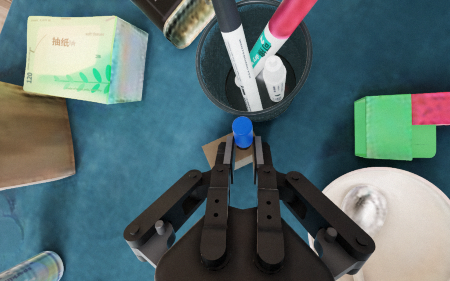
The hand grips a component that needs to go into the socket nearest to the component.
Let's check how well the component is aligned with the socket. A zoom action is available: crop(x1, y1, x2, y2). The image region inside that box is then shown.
crop(180, 90, 280, 190)
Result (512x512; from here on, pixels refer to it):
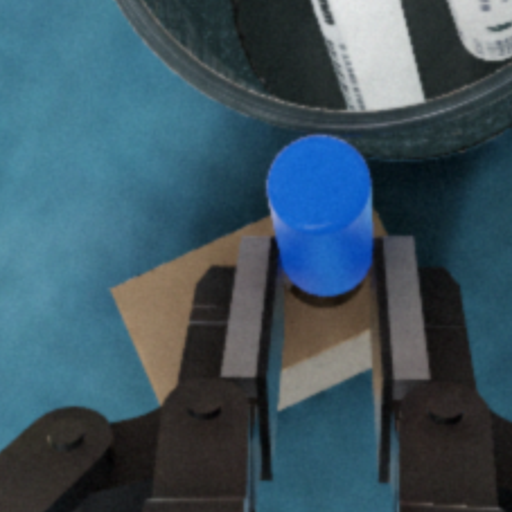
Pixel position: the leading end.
(326, 250)
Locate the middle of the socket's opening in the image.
(324, 266)
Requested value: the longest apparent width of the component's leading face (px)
94
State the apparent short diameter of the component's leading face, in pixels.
90
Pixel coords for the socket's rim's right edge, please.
(367, 263)
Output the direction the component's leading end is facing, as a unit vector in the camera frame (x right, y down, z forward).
[0.11, 0.22, 0.97]
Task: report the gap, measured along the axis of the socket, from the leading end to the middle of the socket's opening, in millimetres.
26.9
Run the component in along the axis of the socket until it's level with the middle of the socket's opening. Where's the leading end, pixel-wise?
(329, 292)
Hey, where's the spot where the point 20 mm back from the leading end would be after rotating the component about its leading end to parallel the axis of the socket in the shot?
(323, 211)
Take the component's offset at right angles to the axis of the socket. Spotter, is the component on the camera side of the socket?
Yes
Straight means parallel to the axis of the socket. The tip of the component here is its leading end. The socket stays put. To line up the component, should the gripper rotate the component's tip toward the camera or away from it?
Rotate the tip 5° toward the camera.
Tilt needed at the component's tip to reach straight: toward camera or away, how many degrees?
Toward, 5°
